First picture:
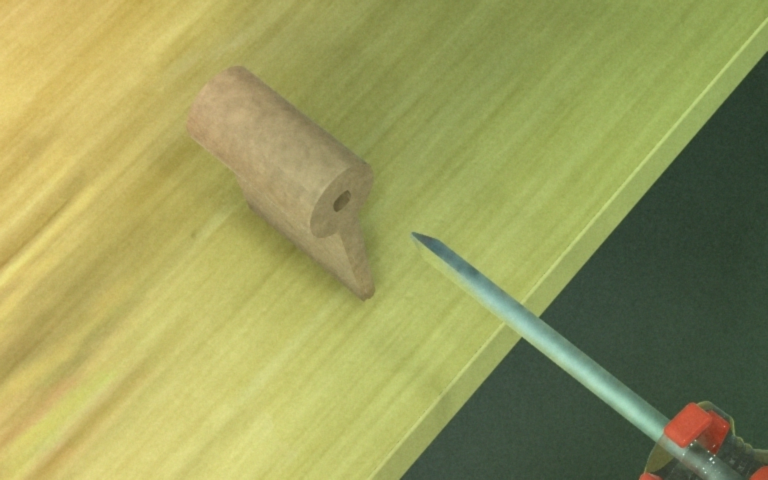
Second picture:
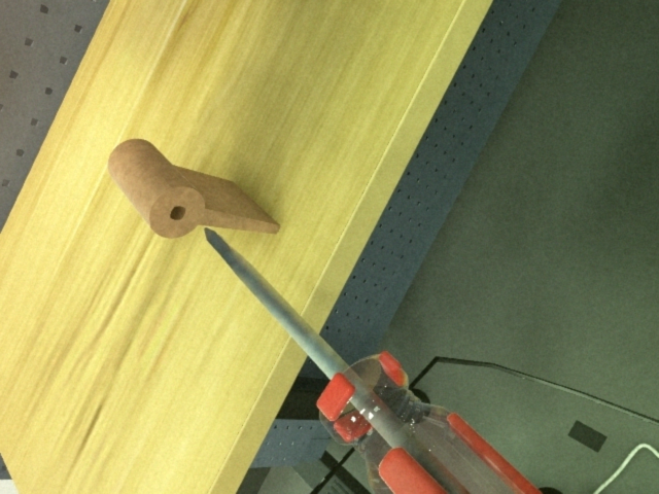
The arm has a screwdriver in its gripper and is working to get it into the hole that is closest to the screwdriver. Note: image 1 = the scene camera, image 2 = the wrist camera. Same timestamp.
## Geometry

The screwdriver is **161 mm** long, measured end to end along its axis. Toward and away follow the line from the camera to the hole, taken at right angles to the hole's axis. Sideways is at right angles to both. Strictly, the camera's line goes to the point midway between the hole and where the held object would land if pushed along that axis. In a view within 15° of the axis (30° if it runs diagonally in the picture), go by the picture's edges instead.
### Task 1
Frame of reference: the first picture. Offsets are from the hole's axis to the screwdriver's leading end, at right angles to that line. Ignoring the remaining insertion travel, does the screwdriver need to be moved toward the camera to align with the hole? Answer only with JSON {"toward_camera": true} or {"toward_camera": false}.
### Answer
{"toward_camera": true}
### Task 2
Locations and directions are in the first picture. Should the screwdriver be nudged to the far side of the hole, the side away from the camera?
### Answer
No
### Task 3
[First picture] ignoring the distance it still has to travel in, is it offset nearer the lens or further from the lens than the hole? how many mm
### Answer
further from the lens, 1.2 mm
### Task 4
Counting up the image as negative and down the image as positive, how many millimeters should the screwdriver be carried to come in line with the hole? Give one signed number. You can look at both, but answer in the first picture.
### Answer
+4.1 mm
